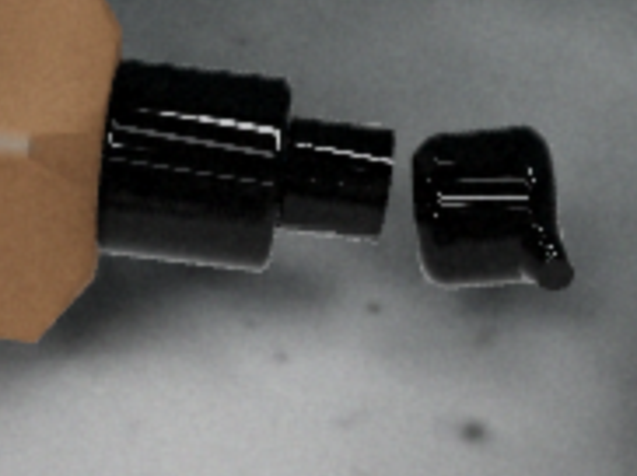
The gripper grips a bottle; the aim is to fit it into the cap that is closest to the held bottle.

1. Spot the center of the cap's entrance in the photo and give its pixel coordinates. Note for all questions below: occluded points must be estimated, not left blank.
[417, 212]

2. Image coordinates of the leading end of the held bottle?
[383, 184]

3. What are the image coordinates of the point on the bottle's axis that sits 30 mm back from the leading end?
[77, 148]

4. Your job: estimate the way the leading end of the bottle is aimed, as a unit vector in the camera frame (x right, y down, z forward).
[0.99, 0.12, -0.04]

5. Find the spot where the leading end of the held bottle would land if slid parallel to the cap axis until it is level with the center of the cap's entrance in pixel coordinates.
[414, 181]

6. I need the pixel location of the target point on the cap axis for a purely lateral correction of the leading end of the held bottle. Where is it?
[386, 214]

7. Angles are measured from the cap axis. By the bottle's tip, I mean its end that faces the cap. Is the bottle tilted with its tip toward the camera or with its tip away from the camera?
It's tilted 11° with its tip away from the camera.

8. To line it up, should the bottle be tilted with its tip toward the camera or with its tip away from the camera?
Tilt it 11° with its tip toward the camera.

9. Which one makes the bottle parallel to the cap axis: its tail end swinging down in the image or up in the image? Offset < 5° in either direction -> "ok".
down

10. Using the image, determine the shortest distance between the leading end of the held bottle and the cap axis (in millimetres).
3 mm
